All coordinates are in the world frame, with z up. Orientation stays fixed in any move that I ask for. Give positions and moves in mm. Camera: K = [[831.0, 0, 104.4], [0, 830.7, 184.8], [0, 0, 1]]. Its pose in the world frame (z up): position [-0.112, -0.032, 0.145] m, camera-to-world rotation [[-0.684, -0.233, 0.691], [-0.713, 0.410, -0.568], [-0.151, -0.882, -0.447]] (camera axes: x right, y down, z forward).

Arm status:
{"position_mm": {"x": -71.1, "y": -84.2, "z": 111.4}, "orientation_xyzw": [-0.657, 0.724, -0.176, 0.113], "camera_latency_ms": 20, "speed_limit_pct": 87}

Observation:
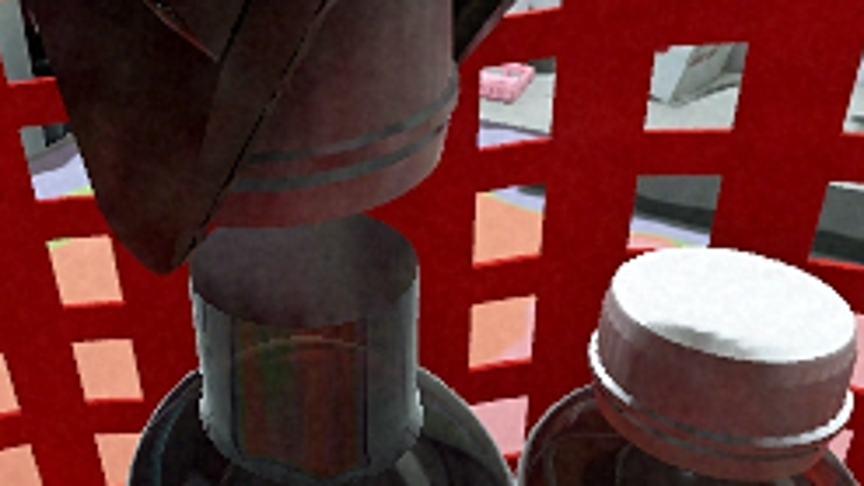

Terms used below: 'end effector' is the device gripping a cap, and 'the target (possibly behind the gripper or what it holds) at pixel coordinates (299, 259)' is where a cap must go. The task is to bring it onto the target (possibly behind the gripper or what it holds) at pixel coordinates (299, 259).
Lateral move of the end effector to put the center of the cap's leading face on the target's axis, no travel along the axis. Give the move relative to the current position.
{"x": -0.8, "y": -2.2, "z": 0.0}

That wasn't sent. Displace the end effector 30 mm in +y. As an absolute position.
{"x": -71.1, "y": -54.2, "z": 111.4}
